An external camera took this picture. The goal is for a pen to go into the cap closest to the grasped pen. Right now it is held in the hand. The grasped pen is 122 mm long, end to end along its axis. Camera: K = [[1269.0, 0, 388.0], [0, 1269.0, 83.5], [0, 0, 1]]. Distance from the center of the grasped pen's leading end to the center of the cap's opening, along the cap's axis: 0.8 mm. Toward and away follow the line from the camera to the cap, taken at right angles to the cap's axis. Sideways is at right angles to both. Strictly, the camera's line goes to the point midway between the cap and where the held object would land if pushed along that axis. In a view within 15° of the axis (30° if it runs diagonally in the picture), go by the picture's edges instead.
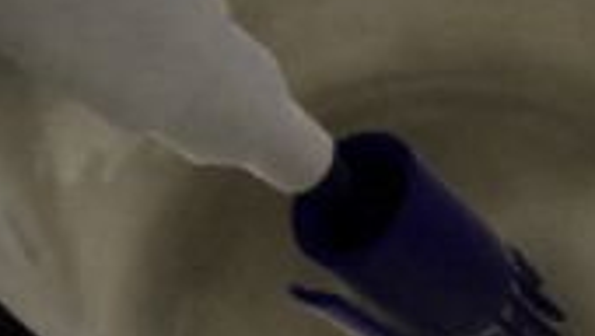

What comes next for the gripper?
It's lined up and straight, so guide it straight in.
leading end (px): x=347, y=192
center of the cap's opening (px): x=351, y=195
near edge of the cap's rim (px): x=388, y=225
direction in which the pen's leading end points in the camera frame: [0.55, 0.48, 0.69]
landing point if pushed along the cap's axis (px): x=351, y=196
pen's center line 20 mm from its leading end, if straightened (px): x=232, y=98
